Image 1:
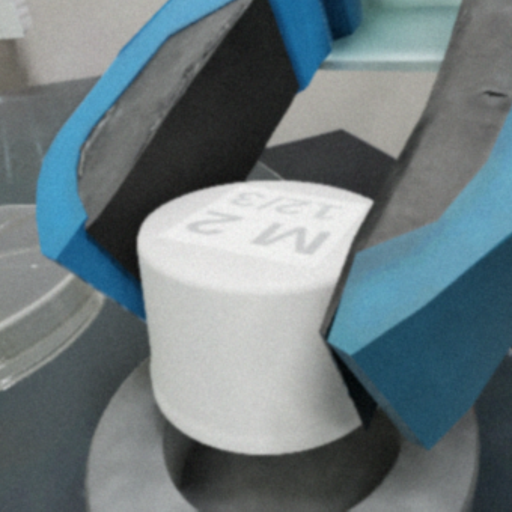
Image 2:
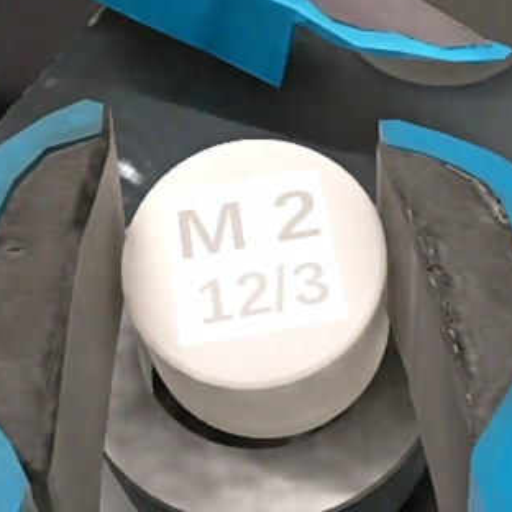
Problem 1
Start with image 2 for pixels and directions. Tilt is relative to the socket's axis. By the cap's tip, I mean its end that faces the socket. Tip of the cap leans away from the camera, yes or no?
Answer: Yes
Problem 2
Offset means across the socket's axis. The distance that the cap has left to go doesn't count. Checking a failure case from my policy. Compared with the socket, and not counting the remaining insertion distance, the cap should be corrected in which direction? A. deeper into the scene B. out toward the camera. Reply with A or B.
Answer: A
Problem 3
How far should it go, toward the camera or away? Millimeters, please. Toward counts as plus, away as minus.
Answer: -2 mm
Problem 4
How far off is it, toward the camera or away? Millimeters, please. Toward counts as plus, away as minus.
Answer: +2 mm
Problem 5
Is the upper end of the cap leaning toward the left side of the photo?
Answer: Yes
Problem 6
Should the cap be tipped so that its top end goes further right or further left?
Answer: right
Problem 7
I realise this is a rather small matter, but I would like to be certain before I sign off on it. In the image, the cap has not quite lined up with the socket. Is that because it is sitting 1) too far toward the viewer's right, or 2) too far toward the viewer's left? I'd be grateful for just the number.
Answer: 1
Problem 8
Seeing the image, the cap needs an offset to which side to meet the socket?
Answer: The left
